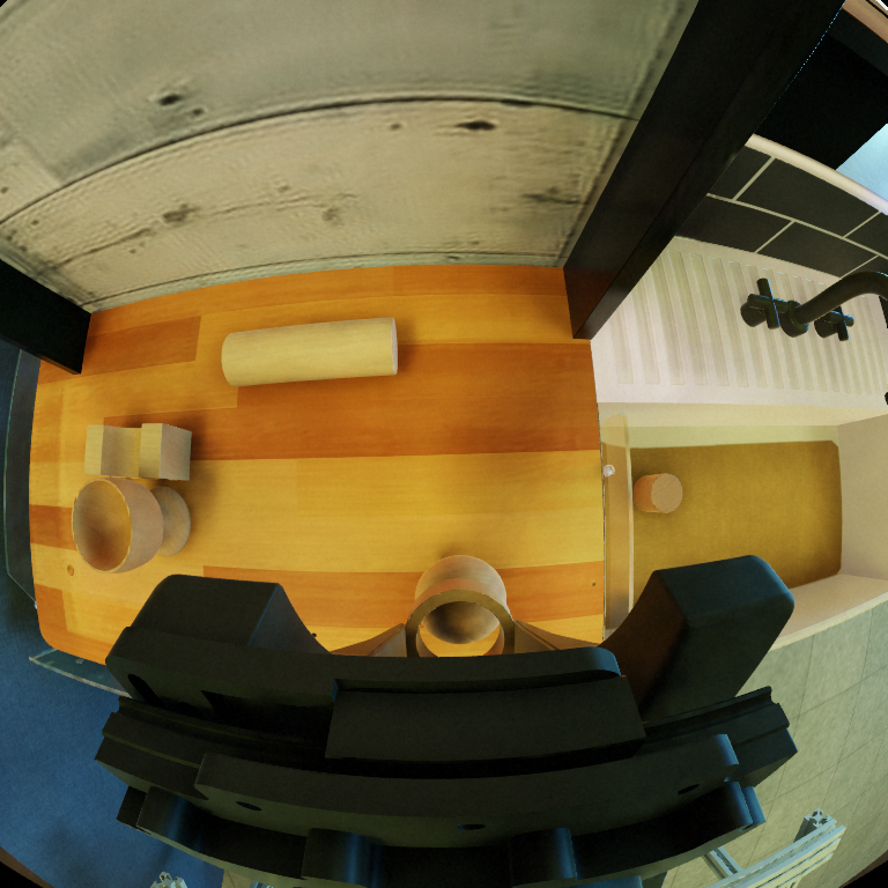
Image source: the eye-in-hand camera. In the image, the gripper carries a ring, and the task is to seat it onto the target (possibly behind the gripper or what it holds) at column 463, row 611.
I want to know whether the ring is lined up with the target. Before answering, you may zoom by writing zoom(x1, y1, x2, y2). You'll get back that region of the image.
zoom(390, 560, 540, 710)
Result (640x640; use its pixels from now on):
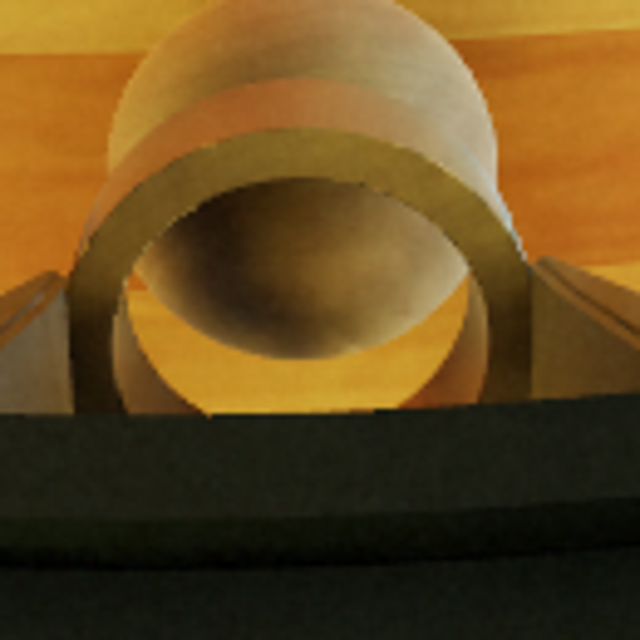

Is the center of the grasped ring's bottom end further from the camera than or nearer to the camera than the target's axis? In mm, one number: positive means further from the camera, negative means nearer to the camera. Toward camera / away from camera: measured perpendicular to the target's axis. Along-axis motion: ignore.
5.1

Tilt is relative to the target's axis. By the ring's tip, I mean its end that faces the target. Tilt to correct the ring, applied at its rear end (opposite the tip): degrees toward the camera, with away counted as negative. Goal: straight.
4°

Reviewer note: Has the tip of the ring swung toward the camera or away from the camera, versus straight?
The tip has swung 4° toward the camera.

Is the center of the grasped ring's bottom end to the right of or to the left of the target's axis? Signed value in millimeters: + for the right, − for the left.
-2.5

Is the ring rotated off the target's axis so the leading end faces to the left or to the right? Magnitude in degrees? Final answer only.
right, 3°

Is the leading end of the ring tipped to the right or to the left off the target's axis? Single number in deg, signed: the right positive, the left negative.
3

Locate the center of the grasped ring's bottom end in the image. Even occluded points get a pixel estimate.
(297, 285)

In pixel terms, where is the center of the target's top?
(312, 221)

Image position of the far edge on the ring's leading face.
(334, 472)

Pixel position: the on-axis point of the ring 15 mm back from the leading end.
(300, 349)

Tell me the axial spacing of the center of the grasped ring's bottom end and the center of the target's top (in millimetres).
3.2 mm

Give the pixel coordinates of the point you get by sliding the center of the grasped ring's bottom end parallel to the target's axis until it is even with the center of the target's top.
(296, 275)
